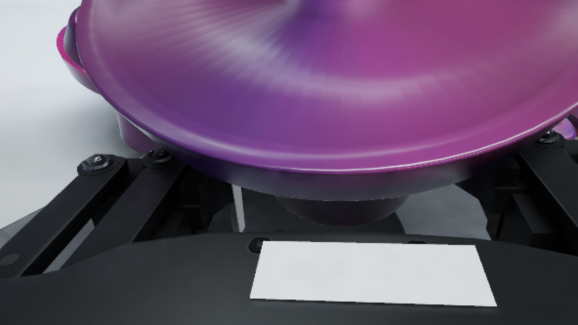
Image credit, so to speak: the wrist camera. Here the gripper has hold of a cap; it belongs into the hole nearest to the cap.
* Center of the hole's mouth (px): (320, 220)
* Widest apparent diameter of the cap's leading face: 155 px
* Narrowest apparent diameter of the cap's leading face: 119 px
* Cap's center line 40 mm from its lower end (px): (340, 6)
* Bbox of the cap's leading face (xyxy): [265, 108, 420, 228]
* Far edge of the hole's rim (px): (336, 172)
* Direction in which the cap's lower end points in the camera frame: [0.07, 0.61, 0.79]
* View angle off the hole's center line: 48°
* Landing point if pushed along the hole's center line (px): (322, 220)
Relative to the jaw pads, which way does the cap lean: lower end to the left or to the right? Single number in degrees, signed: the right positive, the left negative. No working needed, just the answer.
0
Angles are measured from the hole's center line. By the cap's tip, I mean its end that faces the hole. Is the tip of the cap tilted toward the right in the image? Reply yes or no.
yes
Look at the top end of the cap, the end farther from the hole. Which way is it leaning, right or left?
Left
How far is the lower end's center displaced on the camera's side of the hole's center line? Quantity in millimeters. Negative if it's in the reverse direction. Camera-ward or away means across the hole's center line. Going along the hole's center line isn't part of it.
-0.5
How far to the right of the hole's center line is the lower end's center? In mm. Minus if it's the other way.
0.4
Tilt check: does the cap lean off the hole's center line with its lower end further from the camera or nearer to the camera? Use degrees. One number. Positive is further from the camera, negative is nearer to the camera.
18
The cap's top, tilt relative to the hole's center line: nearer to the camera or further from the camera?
Nearer
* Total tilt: 21°
